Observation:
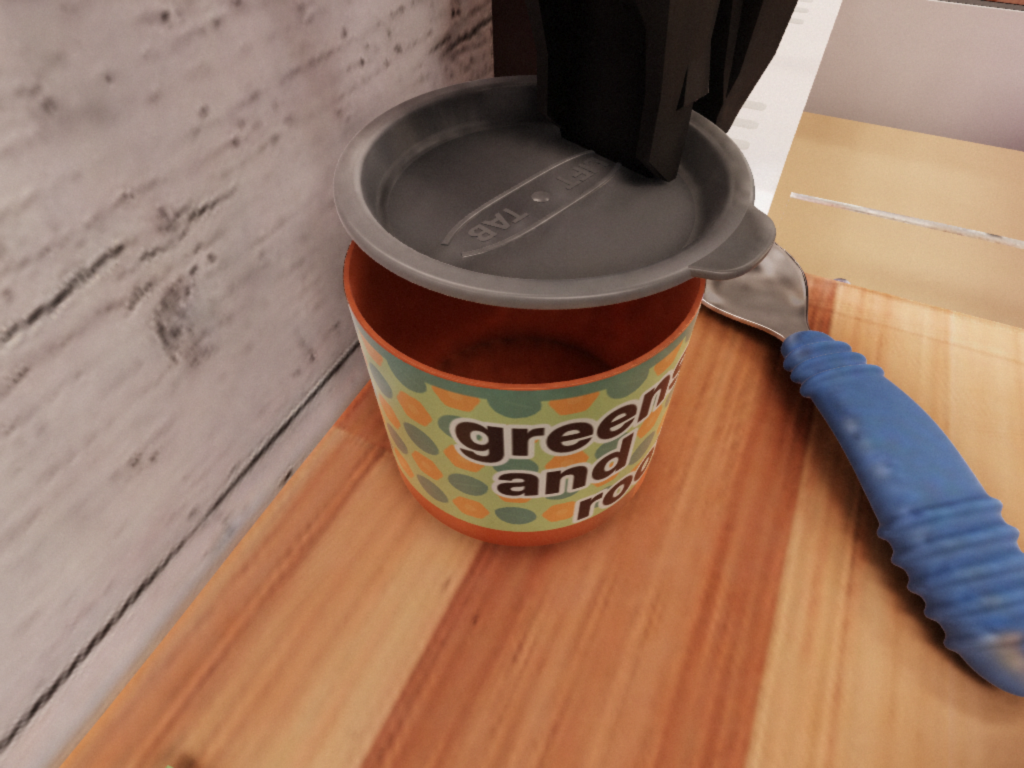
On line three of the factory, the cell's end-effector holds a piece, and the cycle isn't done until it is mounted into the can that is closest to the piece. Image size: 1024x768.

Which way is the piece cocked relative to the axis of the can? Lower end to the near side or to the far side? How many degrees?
0 deg
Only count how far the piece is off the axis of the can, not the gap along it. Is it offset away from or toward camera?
Away
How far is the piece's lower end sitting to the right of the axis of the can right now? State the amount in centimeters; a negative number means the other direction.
0.28
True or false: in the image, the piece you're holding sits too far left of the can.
False
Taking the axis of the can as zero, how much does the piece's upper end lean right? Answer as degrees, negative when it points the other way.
0
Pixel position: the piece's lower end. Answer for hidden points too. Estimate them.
[540, 199]
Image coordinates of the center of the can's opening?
[523, 252]
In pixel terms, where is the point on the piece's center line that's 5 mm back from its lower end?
[541, 171]
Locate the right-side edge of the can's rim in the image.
[698, 253]
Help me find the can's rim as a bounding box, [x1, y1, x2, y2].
[350, 162, 699, 384]
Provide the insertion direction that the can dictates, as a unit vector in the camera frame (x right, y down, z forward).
[0.01, 0.65, 0.76]
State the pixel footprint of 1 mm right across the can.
5.7
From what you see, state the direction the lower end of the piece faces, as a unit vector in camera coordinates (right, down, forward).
[0.00, 0.65, 0.76]
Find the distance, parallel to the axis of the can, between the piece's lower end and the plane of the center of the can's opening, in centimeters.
0.90 cm
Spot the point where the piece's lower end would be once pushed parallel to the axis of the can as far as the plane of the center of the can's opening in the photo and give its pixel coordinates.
[539, 243]
